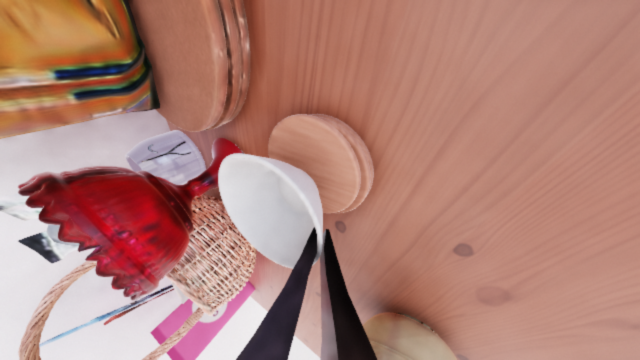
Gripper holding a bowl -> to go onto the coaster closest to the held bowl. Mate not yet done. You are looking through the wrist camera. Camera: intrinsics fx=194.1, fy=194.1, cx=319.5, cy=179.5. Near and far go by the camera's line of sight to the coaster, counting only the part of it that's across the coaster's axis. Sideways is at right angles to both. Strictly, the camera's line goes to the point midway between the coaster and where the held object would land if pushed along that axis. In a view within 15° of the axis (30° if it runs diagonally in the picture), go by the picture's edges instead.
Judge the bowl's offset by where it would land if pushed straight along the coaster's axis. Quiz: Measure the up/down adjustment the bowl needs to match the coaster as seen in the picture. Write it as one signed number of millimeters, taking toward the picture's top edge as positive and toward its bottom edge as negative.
+6.6 mm
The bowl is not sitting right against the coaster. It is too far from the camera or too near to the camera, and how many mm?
Too far from the camera, by 8.6 mm.
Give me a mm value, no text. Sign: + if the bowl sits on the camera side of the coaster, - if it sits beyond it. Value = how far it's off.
-8.6
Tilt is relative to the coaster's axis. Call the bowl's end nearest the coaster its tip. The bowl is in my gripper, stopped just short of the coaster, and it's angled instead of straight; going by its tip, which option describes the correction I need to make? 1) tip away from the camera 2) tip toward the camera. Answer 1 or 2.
2
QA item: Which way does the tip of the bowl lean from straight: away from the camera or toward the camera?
The tip leans 4° away from the camera.
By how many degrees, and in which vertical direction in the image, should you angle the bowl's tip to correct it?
2° up
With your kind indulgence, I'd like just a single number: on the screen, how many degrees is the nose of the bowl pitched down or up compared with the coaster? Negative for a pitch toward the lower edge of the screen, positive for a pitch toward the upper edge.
-2°
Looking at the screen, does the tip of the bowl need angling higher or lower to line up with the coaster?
Higher
